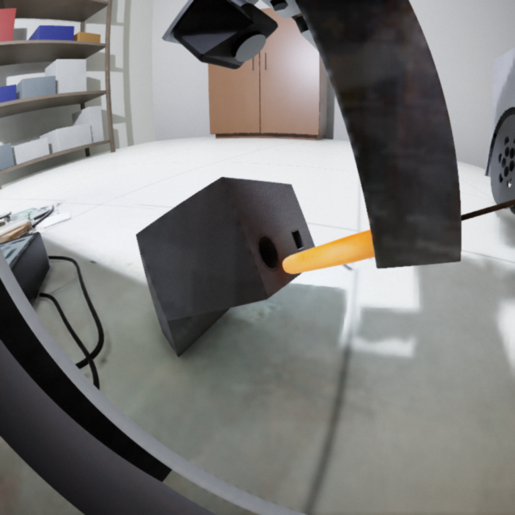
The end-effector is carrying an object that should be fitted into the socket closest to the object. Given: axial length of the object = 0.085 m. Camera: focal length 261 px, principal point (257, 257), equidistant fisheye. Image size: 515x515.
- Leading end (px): (286, 266)
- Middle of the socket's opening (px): (268, 252)
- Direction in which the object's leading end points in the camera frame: [-0.78, 0.24, 0.58]
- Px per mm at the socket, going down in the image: 2.8
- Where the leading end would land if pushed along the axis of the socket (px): (282, 267)
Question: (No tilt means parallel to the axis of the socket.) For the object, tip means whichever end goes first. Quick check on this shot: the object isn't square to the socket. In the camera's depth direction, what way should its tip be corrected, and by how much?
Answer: Toward the camera, 4°
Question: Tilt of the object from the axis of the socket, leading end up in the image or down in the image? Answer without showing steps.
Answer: Up
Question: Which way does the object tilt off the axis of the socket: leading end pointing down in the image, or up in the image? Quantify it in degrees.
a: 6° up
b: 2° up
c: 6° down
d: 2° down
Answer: b
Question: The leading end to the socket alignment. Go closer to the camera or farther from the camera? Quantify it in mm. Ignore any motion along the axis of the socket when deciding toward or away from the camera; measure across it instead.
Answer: Closer, 6.6 mm
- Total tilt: 4°
